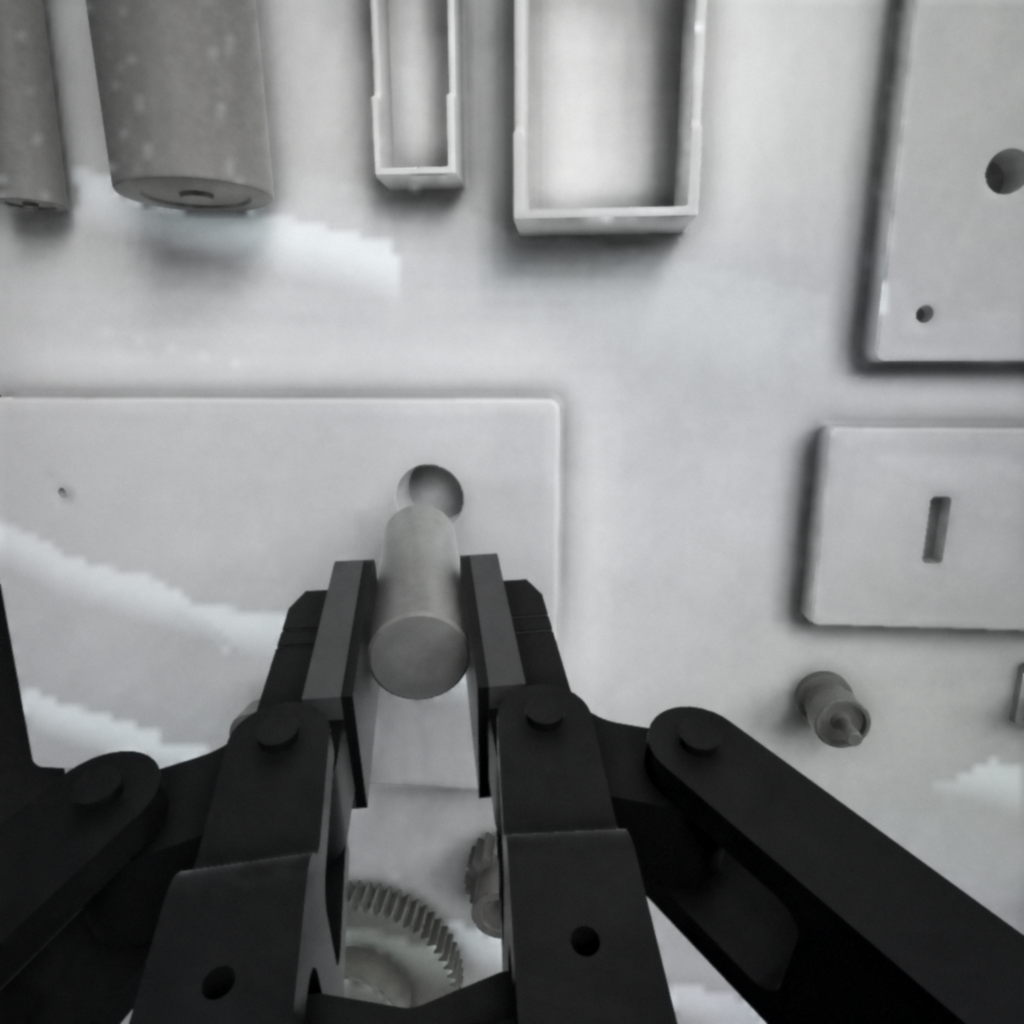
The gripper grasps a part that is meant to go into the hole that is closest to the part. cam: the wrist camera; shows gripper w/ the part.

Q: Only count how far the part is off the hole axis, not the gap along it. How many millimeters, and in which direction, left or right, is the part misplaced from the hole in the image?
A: 1 mm, right

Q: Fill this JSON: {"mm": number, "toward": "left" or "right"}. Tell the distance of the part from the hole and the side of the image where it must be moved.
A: {"mm": 1, "toward": "left"}

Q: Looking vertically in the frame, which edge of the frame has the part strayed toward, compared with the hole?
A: The bottom edge

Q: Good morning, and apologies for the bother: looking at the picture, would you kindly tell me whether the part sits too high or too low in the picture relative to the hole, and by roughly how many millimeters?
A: Too low, by 6 mm

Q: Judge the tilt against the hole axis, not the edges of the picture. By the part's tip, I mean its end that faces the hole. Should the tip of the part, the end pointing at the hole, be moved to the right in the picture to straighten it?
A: Yes

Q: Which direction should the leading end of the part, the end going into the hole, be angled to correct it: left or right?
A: right

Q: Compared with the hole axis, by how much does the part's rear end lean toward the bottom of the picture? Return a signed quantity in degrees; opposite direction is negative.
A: 7
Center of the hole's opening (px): x=429, y=498
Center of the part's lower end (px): x=419, y=537
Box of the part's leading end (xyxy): [383, 504, 455, 570]
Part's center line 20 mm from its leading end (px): x=419, y=576
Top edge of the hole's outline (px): x=428, y=464
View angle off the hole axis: 17°
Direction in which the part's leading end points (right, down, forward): [-0.13, -0.35, 0.93]

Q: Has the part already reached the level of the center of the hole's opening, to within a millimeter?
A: No
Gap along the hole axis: 16 mm
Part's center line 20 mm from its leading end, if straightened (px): x=397, y=564
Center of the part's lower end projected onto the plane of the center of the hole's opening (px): x=433, y=521
